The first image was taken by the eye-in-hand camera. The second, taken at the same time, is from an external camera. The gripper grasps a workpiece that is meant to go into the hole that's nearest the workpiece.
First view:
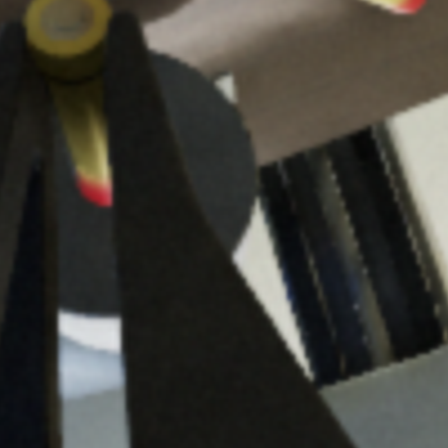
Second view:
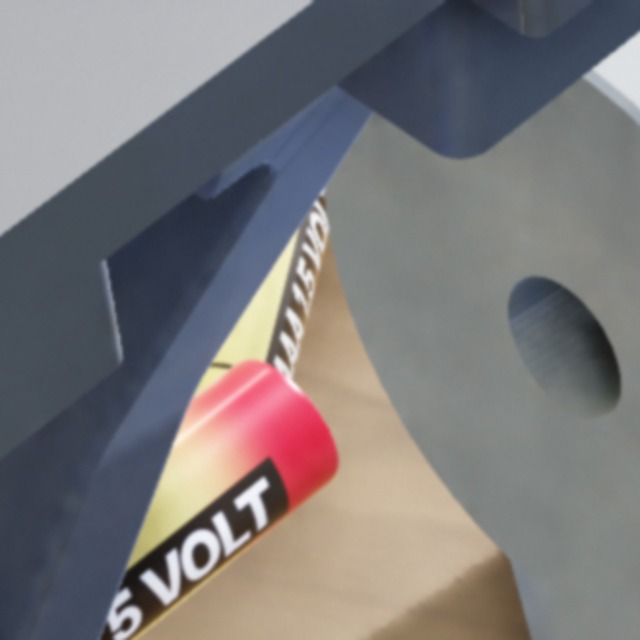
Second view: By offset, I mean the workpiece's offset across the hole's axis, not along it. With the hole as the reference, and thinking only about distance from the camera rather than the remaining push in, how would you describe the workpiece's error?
Closer to the camera than the target
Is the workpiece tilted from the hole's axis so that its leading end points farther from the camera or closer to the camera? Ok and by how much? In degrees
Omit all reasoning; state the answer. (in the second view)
5° closer
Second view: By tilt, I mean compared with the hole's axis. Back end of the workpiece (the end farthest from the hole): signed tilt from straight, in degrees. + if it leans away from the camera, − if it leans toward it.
5°
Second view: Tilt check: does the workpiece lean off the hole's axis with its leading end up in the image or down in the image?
up
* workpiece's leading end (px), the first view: (110, 176)
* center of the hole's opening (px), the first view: (109, 175)
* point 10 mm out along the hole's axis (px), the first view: (104, 158)
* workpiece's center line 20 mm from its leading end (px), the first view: (93, 114)
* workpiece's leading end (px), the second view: (290, 417)
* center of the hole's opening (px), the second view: (564, 348)
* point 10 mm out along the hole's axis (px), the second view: (462, 413)
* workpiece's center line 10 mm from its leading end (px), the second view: (183, 502)
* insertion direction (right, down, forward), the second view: [0.73, -0.48, 0.48]
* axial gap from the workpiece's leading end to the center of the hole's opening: 24.8 mm
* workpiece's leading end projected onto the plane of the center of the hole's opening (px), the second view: (550, 252)
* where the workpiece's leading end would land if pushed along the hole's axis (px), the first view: (122, 218)
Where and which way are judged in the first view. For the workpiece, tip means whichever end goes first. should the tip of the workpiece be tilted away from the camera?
yes
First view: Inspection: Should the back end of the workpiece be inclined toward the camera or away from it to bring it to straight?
The back end should be inclined 8° toward the camera.
